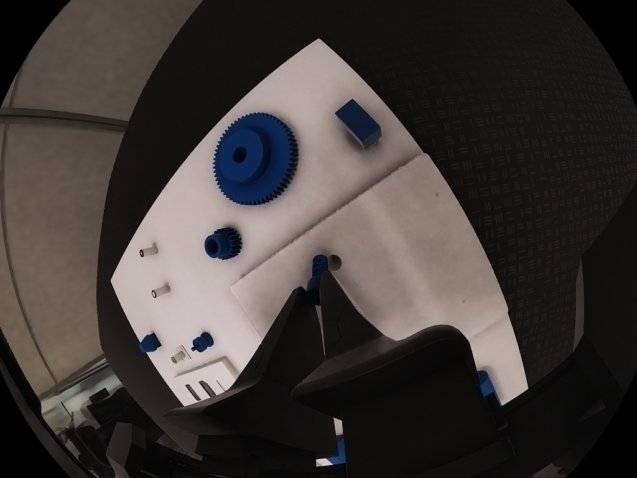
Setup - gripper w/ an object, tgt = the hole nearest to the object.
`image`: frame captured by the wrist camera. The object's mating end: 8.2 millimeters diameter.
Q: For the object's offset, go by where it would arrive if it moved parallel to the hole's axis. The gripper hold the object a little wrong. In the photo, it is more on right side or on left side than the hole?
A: Left side
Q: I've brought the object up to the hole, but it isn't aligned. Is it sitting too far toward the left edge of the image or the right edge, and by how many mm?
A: The left edge, 7 mm
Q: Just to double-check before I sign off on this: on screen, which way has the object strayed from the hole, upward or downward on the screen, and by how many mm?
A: Upward, 2 mm
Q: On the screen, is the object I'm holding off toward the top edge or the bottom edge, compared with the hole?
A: top
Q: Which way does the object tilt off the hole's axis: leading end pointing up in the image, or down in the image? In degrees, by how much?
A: Up, 23 degrees
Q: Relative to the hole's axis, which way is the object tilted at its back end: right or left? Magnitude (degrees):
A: Right, 15 degrees
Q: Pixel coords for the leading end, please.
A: (320, 260)
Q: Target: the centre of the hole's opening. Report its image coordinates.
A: (333, 262)
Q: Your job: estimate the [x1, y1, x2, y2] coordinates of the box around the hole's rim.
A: [325, 254, 341, 270]
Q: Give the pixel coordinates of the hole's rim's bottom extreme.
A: (333, 270)
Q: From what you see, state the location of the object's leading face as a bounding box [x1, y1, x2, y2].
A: [312, 254, 327, 266]
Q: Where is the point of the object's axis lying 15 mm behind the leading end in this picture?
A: (320, 278)
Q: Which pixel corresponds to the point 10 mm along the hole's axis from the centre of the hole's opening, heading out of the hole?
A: (329, 267)
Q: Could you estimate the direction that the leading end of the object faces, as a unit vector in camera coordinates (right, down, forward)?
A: [0.00, -0.52, 0.86]
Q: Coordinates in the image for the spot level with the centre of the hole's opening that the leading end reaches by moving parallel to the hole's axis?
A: (322, 258)
